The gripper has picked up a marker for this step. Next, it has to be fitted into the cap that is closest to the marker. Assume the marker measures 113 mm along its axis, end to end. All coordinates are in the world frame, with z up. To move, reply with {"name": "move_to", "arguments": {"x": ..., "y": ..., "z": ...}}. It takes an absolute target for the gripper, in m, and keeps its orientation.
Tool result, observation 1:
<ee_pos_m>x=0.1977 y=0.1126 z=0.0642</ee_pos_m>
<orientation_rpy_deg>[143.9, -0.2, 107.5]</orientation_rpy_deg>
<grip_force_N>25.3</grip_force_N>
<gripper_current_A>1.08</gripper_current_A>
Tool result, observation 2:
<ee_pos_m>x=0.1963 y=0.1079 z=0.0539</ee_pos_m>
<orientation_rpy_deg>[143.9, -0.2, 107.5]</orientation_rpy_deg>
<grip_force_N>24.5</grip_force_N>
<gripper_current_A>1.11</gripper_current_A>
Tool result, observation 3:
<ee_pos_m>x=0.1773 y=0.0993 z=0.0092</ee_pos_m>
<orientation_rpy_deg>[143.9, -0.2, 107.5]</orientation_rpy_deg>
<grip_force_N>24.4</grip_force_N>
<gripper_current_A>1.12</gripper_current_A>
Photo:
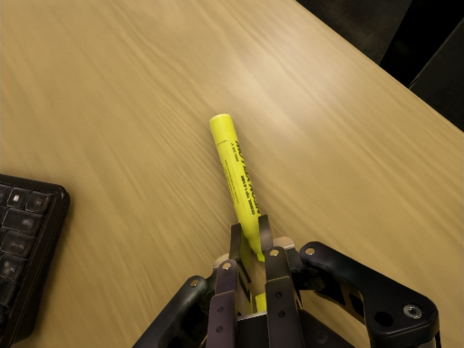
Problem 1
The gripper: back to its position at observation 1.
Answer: {"name": "move_to", "arguments": {"x": 0.1977, "y": 0.1126, "z": 0.0642}}
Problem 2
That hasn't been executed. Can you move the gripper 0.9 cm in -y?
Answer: {"name": "move_to", "arguments": {"x": 0.1773, "y": 0.0903, "z": 0.0092}}
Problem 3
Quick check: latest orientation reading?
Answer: [143.9, -0.2, 107.5]
